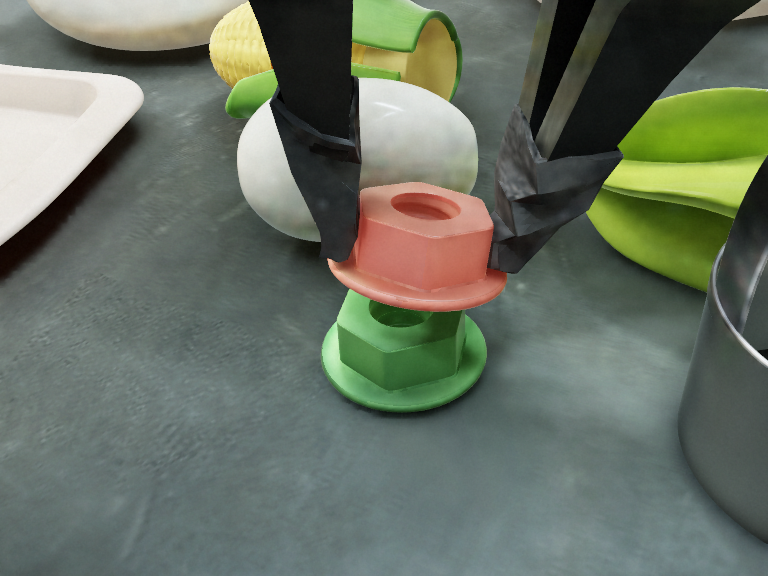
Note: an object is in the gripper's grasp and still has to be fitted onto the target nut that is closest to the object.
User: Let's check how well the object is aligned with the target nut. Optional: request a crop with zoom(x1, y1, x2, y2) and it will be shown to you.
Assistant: zoom(300, 180, 560, 440)
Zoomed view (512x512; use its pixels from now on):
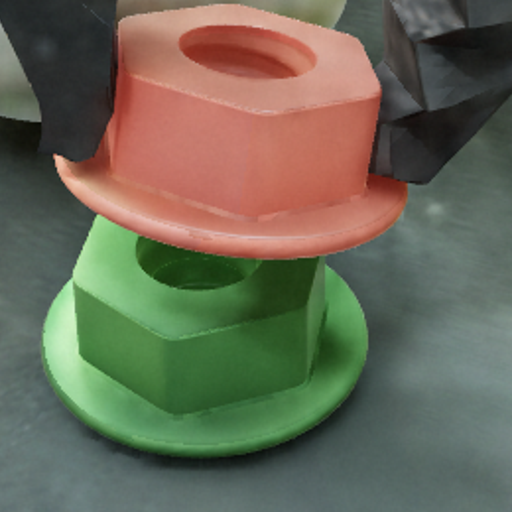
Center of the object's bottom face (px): (229, 176)
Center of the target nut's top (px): (200, 248)
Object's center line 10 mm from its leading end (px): (243, 82)
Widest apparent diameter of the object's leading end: 354 px
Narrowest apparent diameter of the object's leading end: 154 px
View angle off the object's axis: 64.4 degrees
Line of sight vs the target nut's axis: 50.7 degrees
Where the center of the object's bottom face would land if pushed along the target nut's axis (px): (231, 250)

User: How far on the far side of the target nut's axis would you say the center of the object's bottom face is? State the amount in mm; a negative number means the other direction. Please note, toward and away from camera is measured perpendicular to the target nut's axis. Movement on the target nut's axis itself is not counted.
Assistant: -0.6

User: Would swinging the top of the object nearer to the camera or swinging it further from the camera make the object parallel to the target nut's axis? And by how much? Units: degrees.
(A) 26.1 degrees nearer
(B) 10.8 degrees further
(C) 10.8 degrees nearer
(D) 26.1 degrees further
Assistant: C

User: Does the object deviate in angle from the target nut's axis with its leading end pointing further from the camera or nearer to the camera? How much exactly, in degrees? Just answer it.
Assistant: 10.8 degrees nearer

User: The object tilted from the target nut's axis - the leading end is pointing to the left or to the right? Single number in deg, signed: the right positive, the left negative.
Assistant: -8.8
